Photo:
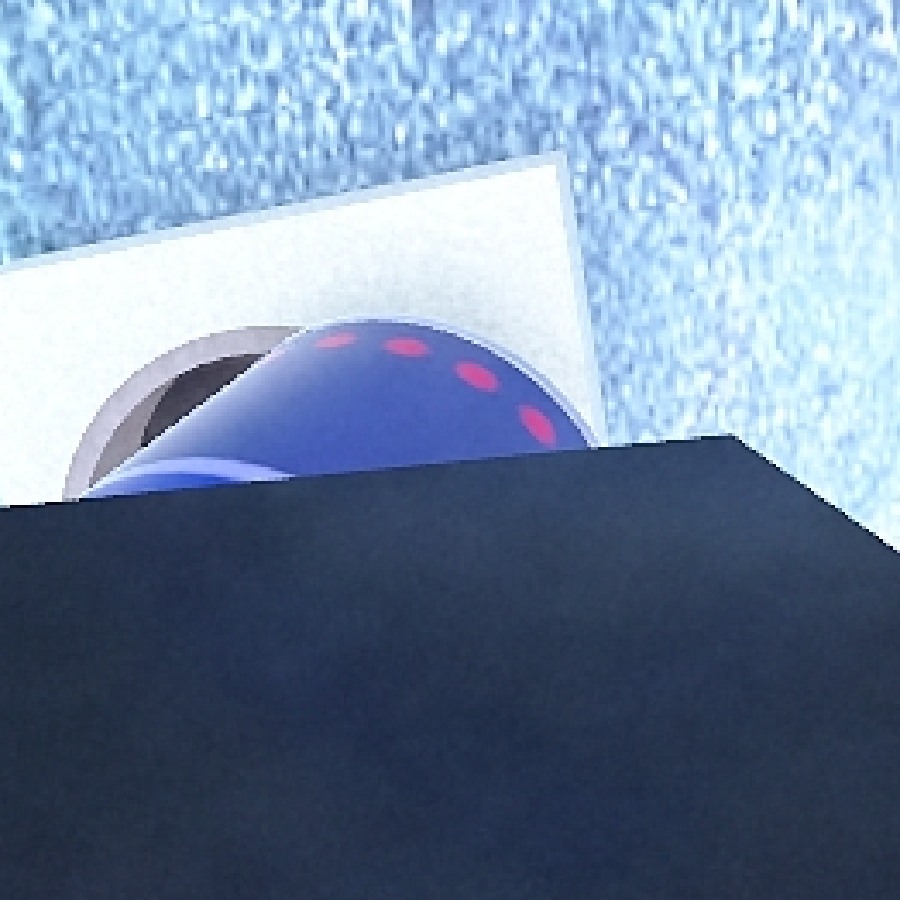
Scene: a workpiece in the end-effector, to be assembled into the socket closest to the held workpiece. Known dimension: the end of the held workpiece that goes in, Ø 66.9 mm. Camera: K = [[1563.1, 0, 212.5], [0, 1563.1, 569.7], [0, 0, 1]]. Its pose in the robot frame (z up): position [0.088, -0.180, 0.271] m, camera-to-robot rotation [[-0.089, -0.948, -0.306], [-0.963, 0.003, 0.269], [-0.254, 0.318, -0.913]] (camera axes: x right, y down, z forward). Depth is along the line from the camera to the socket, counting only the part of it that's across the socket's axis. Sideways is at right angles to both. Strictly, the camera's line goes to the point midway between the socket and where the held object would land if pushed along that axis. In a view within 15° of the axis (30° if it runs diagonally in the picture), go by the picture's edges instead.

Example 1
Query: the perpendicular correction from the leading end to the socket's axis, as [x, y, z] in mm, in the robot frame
[-9.1, 23.7, 0.0]
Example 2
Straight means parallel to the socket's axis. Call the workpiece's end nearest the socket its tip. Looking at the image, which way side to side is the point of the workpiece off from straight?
Right
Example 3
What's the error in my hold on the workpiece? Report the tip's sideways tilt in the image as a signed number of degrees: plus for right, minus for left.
7°
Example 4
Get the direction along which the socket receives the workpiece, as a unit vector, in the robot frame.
[0.00, 0.00, -1.00]
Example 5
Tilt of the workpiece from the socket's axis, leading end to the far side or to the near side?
Near side
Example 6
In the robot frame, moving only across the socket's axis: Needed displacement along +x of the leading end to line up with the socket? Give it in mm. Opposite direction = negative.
-9
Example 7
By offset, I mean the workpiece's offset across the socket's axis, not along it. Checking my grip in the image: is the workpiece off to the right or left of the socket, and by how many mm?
Right, 15 mm
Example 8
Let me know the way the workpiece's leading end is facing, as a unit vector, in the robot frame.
[0.13, -0.24, -0.96]
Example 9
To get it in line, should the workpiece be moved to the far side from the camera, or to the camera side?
To the far side from the camera, 20 mm.
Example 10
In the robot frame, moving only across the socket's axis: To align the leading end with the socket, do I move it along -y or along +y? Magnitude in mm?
+y, 24 mm
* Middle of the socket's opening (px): (278, 557)
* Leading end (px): (407, 527)
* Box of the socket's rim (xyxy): [82, 353, 486, 746]
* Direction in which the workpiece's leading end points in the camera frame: [0.46, -0.43, 0.78]
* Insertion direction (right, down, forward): [0.25, -0.32, 0.91]
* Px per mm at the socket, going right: 6.1
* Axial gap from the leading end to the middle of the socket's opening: 14 mm
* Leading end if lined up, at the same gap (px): (259, 584)
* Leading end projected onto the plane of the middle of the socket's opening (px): (419, 501)
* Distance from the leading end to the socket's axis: 25 mm
